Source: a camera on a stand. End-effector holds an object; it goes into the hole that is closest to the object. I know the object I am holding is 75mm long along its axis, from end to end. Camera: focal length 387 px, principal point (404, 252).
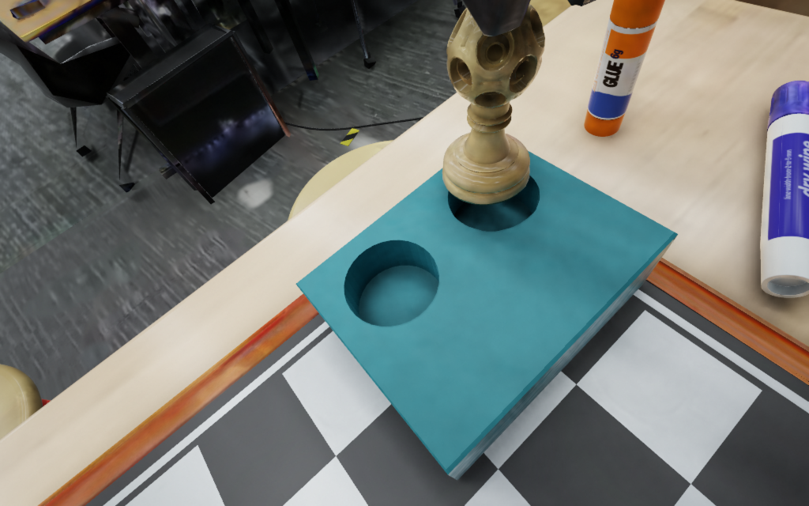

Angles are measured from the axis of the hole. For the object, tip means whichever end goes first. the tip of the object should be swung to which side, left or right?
right
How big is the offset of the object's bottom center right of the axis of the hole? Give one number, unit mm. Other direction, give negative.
-2.7
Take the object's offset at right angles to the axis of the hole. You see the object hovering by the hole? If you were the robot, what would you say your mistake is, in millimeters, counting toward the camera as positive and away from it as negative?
-3.5 mm
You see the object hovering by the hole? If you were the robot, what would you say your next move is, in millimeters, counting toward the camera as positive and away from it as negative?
+3.5 mm
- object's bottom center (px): (484, 174)
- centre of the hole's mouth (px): (492, 194)
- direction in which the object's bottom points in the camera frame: [0.12, 0.57, 0.81]
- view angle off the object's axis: 46°
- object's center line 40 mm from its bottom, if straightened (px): (482, 73)
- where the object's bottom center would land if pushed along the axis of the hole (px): (485, 187)
